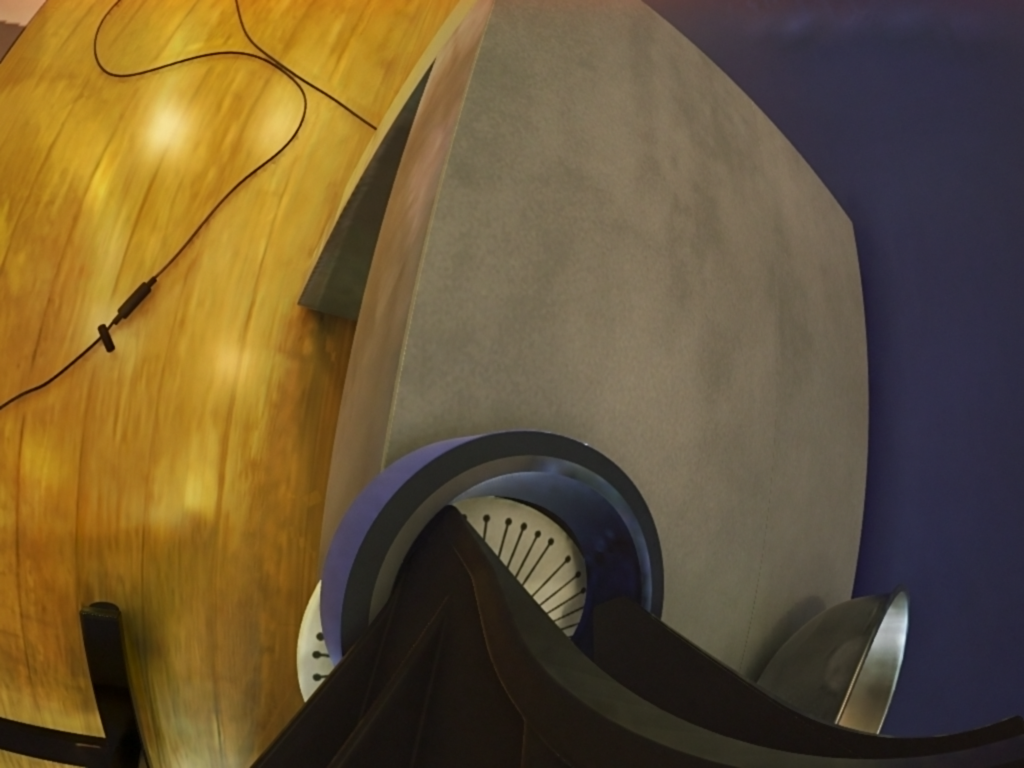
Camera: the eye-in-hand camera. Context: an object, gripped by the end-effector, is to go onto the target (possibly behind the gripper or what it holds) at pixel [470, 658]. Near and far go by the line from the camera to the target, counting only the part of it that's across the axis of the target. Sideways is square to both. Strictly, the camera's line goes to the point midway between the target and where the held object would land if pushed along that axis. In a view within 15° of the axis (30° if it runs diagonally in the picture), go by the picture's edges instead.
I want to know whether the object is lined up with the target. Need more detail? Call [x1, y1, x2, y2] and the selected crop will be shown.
[0, 138, 630, 768]
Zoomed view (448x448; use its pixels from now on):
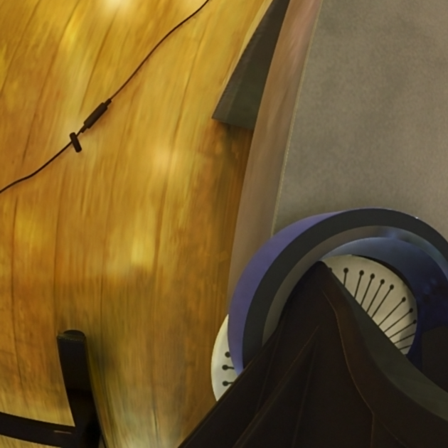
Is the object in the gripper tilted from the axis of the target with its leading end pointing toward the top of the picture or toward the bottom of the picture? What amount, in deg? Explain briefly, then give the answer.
Leading end at x=346, y=328
10 mm back along its center line: x=359, y=334
If it were straight, that would be at x=359, y=336
The difference has a component of 1.6 px toward the top of the picture
At about 2.57 px/mm, that's 1.6 / 2.57 = 0.6 mm
Its back end leans asin(0.6 / 10) = 3° that way, so its leading end points toward the bottom of the picture
Answer: down, 3°
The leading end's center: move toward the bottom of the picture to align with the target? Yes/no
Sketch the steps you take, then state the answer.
Leading end at x=346, y=328, target at x=334, y=370
Gap along the axis ≈ 7.0 mm
Pushed straight on, it lands at x=338, y=323
Its miss has a component of 39.7 px toward the top of the picture
Scale that way ≈ 2.27 px/mm
Offset = 39.7 / 2.27 = 17.5 mm
Answer: yes
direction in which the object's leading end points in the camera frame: [-0.54, 0.16, 0.83]
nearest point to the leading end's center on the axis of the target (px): x=342, y=376
